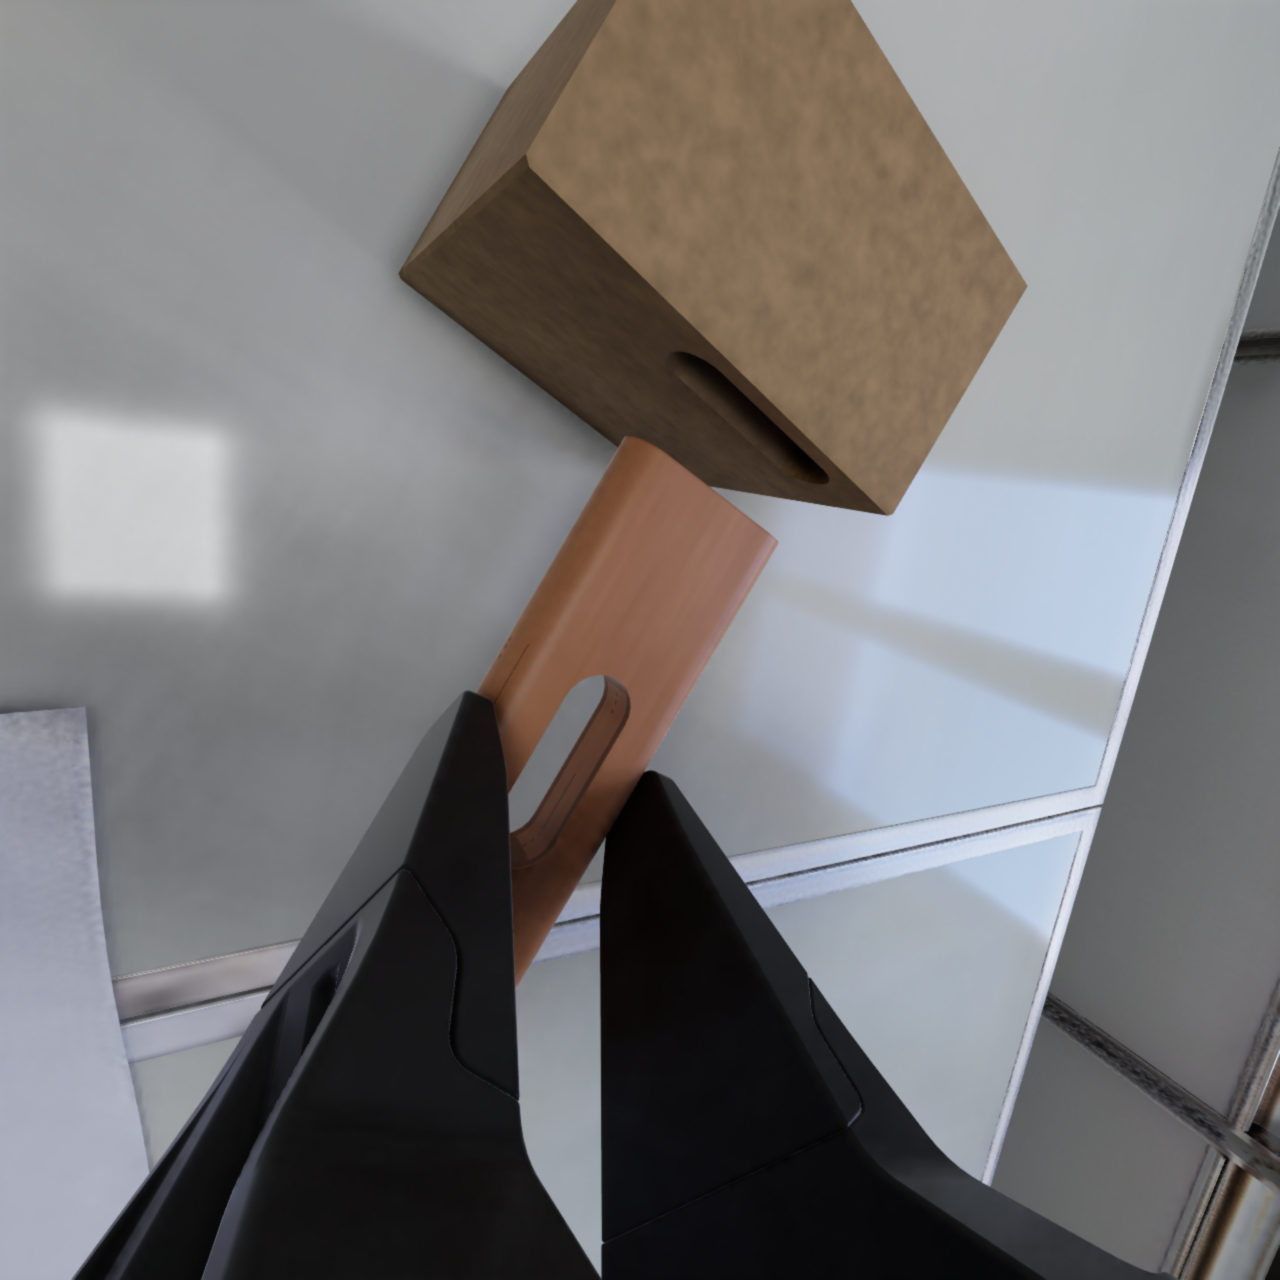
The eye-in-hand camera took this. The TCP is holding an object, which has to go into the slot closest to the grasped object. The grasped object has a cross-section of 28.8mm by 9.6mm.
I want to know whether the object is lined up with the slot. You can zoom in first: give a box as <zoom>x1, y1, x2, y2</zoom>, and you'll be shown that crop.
<zoom>260, 160, 1040, 940</zoom>
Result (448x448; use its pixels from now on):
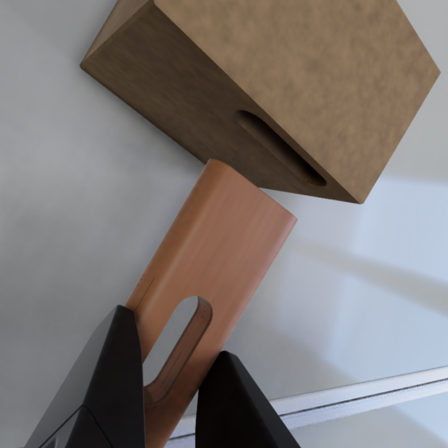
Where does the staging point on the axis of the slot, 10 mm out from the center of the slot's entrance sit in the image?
(260,187)
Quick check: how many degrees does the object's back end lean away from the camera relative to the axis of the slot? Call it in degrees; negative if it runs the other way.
1
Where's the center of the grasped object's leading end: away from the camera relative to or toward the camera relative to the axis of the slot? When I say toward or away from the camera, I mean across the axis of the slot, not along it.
Away
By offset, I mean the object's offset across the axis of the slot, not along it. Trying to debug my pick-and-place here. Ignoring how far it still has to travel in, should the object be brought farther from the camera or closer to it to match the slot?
Closer
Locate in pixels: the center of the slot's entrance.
(281,151)
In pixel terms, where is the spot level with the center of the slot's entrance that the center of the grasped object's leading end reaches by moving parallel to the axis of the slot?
(275,157)
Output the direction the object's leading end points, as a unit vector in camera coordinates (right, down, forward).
[0.51, -0.86, -0.01]
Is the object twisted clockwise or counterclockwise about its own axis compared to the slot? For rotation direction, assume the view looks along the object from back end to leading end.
Counterclockwise
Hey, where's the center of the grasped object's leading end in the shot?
(255,191)
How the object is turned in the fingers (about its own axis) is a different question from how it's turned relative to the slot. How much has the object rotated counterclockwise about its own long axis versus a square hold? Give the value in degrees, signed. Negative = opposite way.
2
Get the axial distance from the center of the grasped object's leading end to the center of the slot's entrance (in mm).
10 mm
